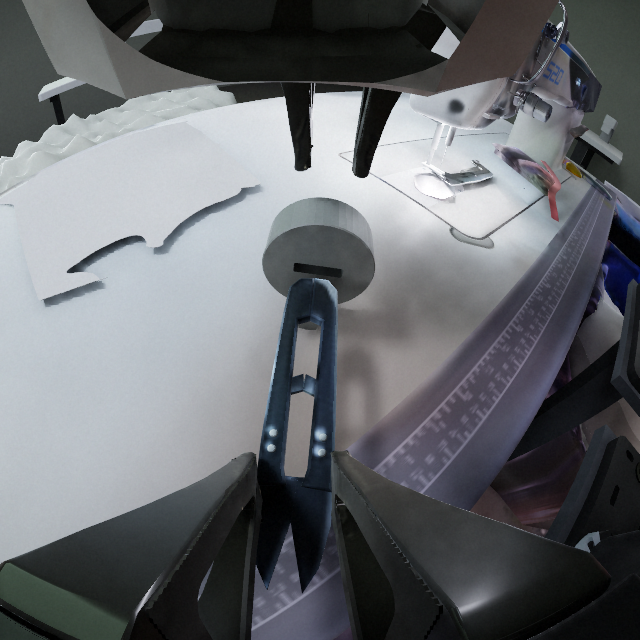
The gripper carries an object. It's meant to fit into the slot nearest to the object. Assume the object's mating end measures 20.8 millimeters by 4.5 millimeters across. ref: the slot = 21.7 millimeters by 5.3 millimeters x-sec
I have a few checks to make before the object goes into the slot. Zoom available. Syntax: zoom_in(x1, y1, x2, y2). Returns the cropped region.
zoom_in(210, 210, 440, 440)
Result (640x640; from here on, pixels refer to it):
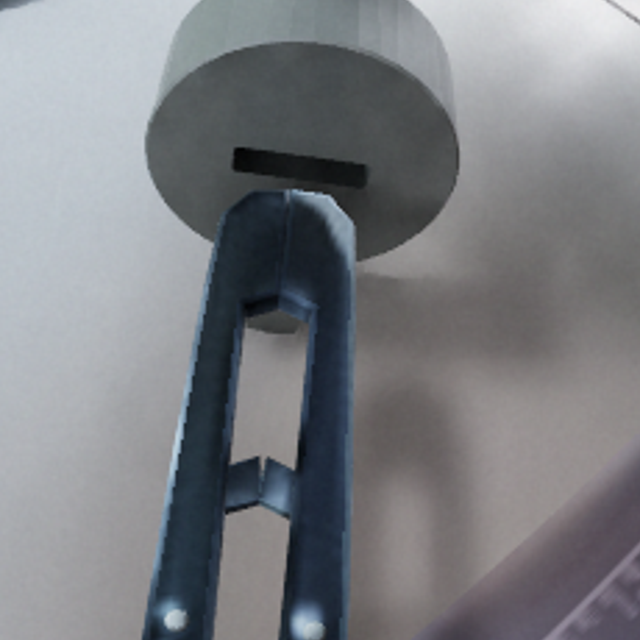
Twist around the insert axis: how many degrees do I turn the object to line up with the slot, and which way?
5°, clockwise
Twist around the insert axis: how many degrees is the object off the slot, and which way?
5°, counterclockwise
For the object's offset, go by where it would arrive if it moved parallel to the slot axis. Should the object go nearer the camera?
Yes
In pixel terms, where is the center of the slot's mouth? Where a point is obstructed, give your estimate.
(300, 167)
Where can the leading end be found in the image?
(290, 197)
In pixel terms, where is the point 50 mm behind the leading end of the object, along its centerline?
(260, 491)
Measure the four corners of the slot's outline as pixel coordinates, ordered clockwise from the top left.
(233, 146), (372, 165), (366, 189), (230, 170)
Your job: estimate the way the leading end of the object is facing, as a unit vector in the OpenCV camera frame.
[0.06, -0.79, 0.61]
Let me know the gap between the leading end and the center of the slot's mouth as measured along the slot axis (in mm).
4 mm
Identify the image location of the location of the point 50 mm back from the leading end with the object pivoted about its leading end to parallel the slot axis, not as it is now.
(263, 492)
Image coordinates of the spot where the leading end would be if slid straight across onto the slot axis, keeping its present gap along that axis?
(299, 185)
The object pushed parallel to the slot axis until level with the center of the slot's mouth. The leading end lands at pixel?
(291, 180)
